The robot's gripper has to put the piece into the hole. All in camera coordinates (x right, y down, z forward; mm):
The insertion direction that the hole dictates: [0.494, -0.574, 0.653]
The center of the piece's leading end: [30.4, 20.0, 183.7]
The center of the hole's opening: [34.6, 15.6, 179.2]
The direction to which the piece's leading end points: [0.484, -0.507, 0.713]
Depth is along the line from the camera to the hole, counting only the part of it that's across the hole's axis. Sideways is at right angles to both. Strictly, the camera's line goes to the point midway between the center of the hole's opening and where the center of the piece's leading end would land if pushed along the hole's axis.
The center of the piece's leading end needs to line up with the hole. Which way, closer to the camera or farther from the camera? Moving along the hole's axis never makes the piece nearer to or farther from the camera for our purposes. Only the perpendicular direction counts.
closer
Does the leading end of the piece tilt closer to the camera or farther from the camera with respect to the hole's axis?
farther
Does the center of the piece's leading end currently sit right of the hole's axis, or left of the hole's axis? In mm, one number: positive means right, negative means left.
-2.2
